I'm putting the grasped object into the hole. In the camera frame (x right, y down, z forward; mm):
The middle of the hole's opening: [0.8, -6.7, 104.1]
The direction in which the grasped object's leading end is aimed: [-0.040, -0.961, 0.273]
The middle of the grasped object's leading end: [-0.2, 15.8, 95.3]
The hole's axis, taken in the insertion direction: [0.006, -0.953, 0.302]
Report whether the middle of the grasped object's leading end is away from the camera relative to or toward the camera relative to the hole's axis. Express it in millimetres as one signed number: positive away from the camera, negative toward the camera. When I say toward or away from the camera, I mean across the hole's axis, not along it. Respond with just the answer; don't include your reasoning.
-2

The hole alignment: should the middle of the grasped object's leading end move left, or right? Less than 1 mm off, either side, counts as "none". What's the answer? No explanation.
none

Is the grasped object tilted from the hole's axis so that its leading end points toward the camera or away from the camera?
Toward

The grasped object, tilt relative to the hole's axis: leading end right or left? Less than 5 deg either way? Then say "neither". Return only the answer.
neither
